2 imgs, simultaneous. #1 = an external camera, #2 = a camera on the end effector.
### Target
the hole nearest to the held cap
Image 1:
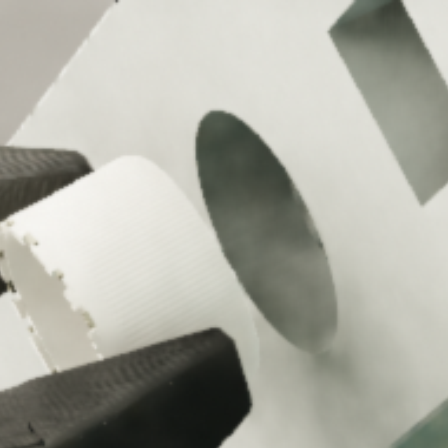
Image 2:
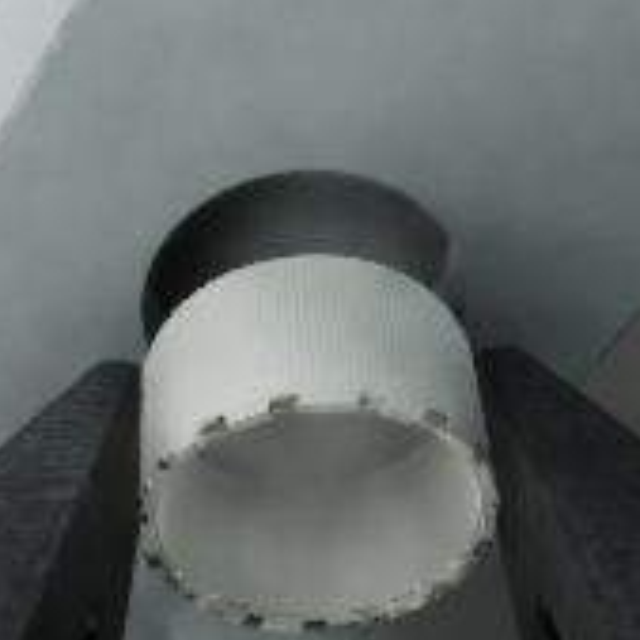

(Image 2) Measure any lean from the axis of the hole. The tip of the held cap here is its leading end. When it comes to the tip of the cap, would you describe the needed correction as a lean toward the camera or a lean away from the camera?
Away
